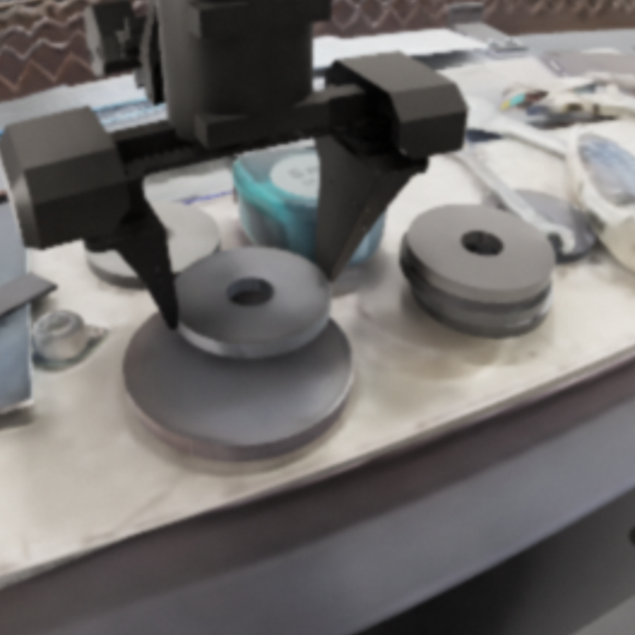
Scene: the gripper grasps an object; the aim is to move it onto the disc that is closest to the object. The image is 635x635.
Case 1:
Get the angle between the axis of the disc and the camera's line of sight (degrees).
47°
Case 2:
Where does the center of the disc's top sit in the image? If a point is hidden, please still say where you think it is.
(238, 357)
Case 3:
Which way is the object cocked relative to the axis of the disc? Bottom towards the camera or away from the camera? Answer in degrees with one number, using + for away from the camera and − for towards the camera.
-1
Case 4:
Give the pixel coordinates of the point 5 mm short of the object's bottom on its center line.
(250, 296)
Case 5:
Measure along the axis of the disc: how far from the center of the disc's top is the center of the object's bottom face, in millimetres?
1.7 mm
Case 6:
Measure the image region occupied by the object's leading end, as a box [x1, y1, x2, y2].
[171, 259, 330, 358]
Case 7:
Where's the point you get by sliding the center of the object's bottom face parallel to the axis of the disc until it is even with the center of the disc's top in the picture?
(250, 307)
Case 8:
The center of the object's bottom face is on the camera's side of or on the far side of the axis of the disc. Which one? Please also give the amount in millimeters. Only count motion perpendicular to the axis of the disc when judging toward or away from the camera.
Far side, 33.9 mm
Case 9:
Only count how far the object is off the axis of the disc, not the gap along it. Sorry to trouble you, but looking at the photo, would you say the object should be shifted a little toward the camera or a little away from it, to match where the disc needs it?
toward
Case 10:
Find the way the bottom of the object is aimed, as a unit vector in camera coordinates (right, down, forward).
[0.03, 0.76, 0.65]
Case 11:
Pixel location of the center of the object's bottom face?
(250, 304)
